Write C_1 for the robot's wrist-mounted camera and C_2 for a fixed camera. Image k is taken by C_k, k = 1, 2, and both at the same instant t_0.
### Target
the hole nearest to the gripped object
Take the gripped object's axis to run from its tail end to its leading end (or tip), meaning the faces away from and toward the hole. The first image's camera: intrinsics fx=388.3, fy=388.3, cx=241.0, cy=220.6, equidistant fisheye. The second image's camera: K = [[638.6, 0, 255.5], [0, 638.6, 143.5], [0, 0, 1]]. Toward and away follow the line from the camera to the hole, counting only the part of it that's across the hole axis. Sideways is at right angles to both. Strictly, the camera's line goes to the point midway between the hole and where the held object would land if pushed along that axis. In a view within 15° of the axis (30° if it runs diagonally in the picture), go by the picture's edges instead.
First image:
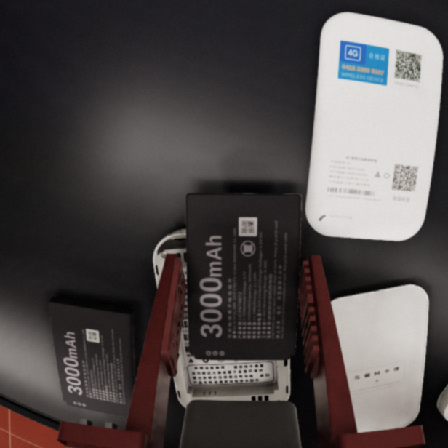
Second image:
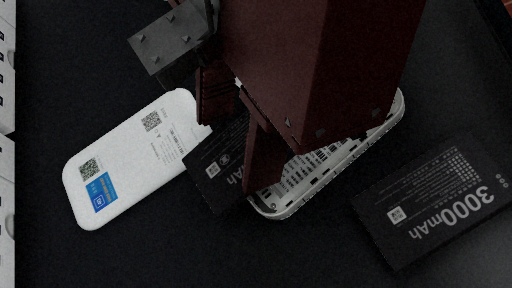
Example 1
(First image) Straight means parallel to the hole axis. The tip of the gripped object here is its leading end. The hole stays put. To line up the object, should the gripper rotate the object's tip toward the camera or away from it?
Rotate the tip 7° toward the camera.

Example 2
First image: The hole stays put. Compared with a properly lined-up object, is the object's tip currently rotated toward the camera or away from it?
The tip is rotated 7° away from the camera.

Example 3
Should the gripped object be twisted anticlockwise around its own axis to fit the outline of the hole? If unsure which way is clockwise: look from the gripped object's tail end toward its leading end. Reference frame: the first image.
yes

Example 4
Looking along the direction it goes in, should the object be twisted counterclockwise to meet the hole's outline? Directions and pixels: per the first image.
Yes.

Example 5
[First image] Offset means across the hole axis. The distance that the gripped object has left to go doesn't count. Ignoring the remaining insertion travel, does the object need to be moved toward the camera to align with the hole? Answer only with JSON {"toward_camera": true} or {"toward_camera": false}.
{"toward_camera": false}

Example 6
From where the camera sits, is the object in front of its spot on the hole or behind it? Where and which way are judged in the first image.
in front
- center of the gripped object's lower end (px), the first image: (242, 278)
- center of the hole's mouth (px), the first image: (226, 336)
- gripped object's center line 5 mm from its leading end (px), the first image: (243, 281)
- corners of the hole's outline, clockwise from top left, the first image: (165, 266), (273, 259), (279, 393), (187, 397)
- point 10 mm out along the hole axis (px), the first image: (225, 347)
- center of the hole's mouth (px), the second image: (306, 127)
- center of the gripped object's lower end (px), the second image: (250, 149)
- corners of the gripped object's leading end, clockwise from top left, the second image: (186, 162), (277, 81), (321, 134), (221, 220)
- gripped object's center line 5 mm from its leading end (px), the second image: (246, 146)
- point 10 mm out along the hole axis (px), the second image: (301, 119)
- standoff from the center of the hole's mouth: 5.5 mm
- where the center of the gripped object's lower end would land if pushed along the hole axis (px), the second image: (253, 153)
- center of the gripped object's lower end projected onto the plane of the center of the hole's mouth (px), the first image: (243, 273)
